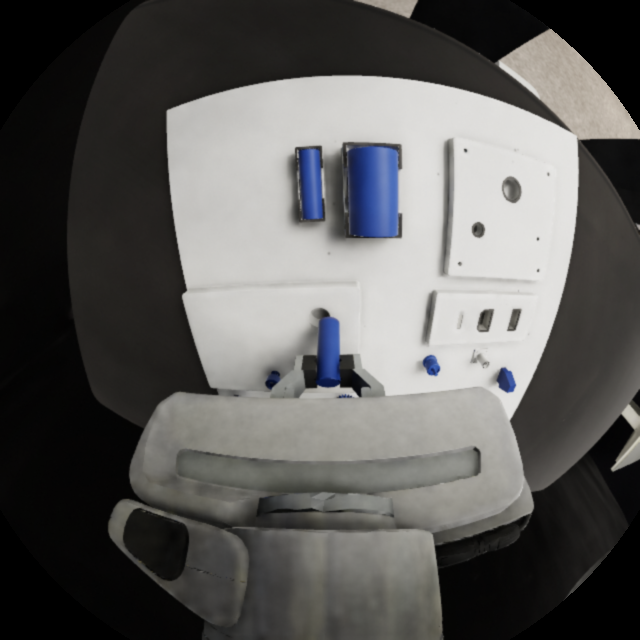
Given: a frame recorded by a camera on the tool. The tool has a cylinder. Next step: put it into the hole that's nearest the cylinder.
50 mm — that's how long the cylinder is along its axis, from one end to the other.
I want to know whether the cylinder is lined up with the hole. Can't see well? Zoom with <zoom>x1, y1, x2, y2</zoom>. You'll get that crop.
<zoom>290, 280, 410, 400</zoom>
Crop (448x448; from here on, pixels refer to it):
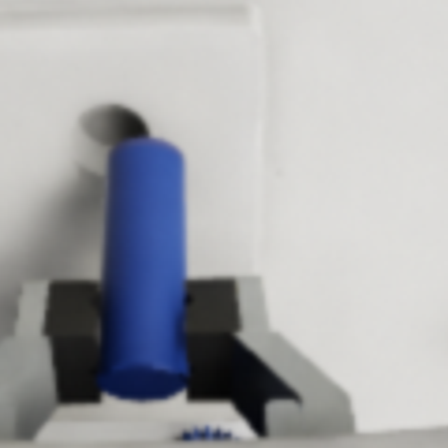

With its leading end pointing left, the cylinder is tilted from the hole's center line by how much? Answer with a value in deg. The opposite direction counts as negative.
3

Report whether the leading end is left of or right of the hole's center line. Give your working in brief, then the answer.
Leading end at (145, 160), hole at (110, 140)
Gap along the axis ≈ 7.3 mm
Pushed straight in, it lands at (146, 144)
Its miss has a component of 36.4 px right
Scale that way ≈ 4.74 px/mm
Offset = 36.4 / 4.74 = 7.7 mm
So: Right

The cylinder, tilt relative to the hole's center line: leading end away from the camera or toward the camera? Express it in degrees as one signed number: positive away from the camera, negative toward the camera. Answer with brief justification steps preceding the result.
If it were straight, the cylinder would be seen about 28° from end-on
It's seen about 53° from end-on
Its rear end leans 53 - 28 = 25° away from the camera, so its leading end points toward the camera
So: -25
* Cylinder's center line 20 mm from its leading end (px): (144, 243)
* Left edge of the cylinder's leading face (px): (105, 158)
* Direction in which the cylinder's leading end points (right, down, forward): [0.03, -0.79, 0.61]
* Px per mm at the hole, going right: 4.7
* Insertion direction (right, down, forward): [0.06, -0.45, 0.89]
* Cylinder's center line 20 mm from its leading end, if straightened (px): (143, 210)
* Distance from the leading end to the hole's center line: 7.7 mm
